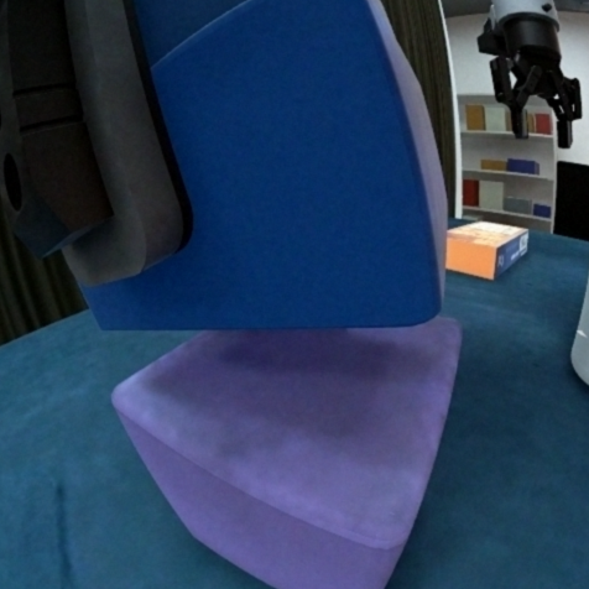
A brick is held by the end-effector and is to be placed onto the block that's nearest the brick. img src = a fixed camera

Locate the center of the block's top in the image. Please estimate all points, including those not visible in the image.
(300, 353)
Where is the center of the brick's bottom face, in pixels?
(290, 250)
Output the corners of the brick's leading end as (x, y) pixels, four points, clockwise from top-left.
(96, 331), (253, 233), (447, 200), (441, 328)
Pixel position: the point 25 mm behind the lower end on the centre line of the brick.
(254, 135)
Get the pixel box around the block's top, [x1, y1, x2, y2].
[106, 289, 462, 537]
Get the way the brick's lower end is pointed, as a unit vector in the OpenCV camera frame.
[0.27, 0.87, 0.41]
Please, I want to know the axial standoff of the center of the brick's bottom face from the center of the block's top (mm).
24.2
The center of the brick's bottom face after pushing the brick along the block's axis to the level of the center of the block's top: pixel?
(299, 350)
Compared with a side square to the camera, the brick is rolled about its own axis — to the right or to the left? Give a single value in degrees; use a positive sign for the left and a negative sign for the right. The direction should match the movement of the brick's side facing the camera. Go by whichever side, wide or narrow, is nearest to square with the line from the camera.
32
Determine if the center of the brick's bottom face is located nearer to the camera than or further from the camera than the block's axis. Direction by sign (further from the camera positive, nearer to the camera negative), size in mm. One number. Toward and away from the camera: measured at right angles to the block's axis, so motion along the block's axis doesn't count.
1.2
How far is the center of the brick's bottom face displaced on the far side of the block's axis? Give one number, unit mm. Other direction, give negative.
1.2
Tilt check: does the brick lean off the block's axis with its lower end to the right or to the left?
Right
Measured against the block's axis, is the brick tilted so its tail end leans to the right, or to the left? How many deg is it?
11° left
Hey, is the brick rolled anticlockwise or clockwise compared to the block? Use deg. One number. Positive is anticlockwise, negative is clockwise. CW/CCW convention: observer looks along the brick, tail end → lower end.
4
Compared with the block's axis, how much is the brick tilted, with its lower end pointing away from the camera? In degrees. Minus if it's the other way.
0
